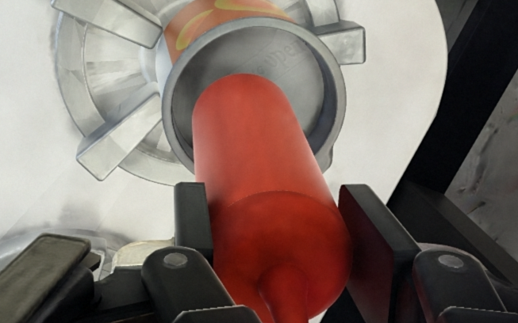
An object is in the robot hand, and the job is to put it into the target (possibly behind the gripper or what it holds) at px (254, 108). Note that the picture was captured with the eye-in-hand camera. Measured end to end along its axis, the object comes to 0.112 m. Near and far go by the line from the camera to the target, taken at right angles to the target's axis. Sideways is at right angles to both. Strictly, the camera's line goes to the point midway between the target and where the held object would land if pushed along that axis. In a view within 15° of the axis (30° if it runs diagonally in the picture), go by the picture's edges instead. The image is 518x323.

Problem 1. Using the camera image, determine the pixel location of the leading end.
[241, 118]
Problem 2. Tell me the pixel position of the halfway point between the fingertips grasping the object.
[267, 218]
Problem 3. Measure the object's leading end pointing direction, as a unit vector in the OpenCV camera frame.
[0.02, -0.32, 0.95]
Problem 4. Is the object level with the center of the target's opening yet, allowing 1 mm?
no
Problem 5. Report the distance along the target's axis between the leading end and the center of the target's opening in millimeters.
6.3 mm
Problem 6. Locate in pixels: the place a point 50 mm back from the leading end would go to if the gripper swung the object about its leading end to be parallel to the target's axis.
[277, 183]
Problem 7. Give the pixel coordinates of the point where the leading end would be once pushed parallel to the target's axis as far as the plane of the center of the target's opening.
[238, 112]
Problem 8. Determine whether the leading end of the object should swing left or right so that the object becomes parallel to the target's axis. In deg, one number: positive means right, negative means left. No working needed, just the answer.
-6
